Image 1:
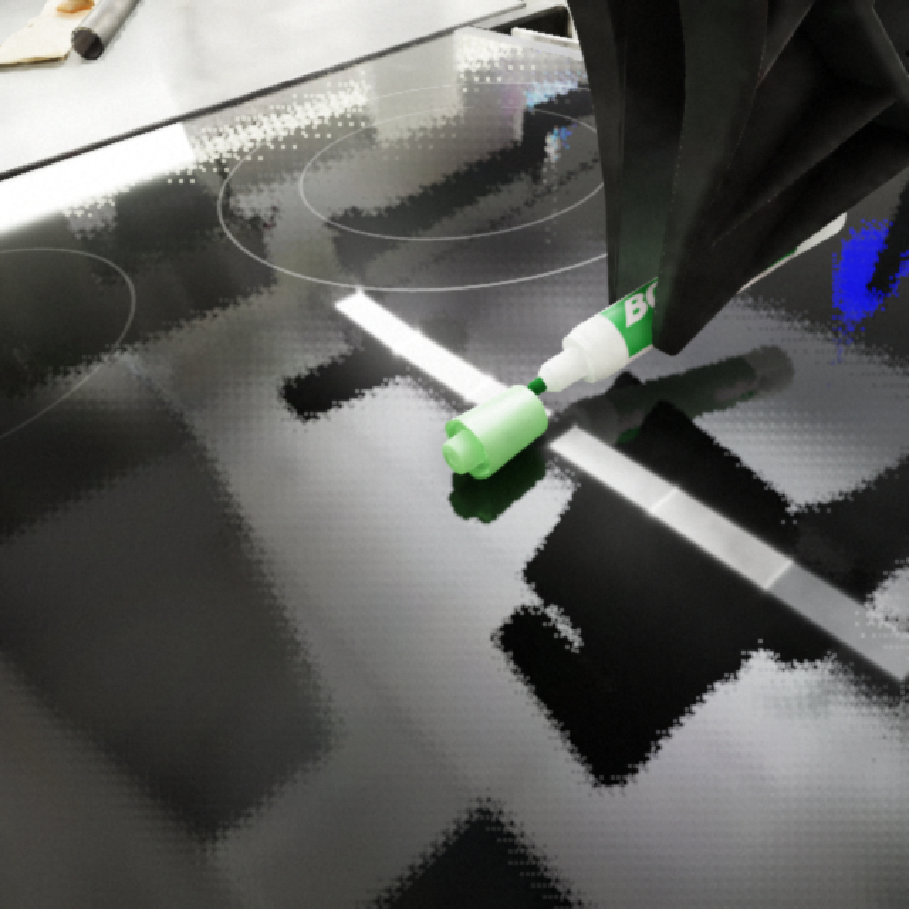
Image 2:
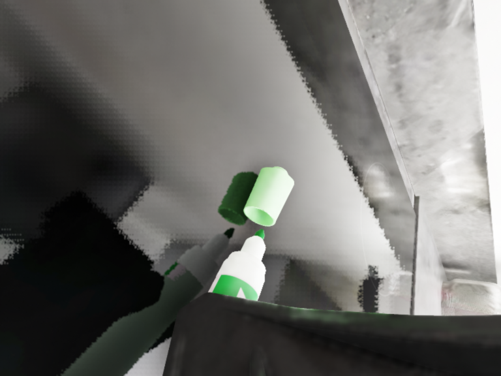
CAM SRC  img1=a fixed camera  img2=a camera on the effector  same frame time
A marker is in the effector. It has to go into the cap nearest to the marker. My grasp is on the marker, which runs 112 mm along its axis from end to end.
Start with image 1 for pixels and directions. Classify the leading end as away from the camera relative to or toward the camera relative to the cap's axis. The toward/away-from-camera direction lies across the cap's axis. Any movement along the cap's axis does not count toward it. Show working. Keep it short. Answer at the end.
Image 1: leading end at [525, 394], cap at [528, 409]
Image 2: leading end at [262, 230], cap at [258, 216]
Let g be the gap along the axis, d the offset away from image 1's camera, and s the offset downward in image 1
s ≈ -4.0 mm
In image 1 it looks 1.8 mm out along the axis: 0.85 g - 0.52 d - 0.01 s = 1.8
In image 2 it looks 4.9 mm out along the axis: 0.9 g + 0.44 d - 0.02 s = 4.9
Solving: g = 3.9 mm, d = 3.0 mm
Final answer: Away
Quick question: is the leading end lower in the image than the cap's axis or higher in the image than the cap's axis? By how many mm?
Higher, 4.0 mm
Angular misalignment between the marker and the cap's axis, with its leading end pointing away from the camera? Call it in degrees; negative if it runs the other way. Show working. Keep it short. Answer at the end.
Leading end at [525, 394]
30 mm back along its center line: [608, 341]
If it were straight, that would be at [595, 348]
The difference has a component of 17.5 px toward the camera
At about 2.16 px/mm, that's 17.5 / 2.16 = 8.1 mm
Its tail end leans asin(8.1 / 30) = 16° that way, so its leading end points away from the camera
Final answer: 16
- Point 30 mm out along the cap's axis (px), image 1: [599, 361]
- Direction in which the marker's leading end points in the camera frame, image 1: [-0.83, 0.53, -0.15]
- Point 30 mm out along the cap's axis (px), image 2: [229, 279]
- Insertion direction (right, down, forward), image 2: [0.40, -0.76, 0.52]
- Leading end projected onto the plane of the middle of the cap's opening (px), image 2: [265, 222]
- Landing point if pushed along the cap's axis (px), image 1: [515, 400]
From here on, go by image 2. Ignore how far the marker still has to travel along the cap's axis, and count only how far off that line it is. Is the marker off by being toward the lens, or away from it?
Away from the lens, 3.3 mm.
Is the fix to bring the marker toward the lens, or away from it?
Toward the lens, 3.3 mm.
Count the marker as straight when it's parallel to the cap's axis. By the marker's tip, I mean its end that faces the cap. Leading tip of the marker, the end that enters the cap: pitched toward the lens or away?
Away
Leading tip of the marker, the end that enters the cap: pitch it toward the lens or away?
Toward the lens
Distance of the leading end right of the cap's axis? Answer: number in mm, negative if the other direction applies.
3.8
